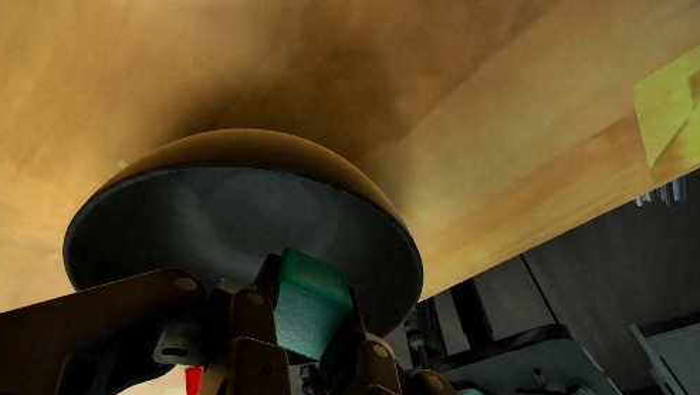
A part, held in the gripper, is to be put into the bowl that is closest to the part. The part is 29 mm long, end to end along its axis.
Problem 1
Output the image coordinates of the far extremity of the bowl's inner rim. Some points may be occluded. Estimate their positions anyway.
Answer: [257, 366]
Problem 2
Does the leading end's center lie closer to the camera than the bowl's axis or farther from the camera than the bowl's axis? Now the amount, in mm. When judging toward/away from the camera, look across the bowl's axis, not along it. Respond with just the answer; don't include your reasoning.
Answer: closer, 31.3 mm
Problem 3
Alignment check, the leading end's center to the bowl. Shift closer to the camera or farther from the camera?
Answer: farther
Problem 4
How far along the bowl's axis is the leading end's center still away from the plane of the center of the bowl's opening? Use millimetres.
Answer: 8.4 mm
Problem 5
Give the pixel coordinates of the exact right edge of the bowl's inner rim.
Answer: [409, 310]
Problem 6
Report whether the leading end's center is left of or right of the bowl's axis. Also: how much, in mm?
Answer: right, 21.0 mm
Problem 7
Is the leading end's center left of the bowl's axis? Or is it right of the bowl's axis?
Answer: right
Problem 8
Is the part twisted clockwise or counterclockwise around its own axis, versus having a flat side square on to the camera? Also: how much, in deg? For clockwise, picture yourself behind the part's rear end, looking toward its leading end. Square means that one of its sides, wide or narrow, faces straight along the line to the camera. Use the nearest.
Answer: clockwise, 24.7°
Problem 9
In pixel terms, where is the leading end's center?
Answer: [302, 284]
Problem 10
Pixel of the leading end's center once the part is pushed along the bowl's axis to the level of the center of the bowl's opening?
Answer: [302, 268]
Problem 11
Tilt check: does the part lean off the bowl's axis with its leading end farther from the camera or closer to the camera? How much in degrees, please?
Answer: farther, 26.4°
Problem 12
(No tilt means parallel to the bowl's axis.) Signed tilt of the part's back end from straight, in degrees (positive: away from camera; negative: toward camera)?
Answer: -26.4°
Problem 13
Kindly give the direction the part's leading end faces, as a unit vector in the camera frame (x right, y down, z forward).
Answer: [-0.06, -0.40, 0.92]
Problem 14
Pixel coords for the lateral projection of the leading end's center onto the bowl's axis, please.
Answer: [255, 317]
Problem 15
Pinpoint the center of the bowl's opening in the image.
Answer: [256, 303]
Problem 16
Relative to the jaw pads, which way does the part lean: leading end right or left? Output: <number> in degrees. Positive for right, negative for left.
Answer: 0.1
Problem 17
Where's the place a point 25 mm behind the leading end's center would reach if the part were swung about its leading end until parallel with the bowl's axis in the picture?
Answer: [301, 336]
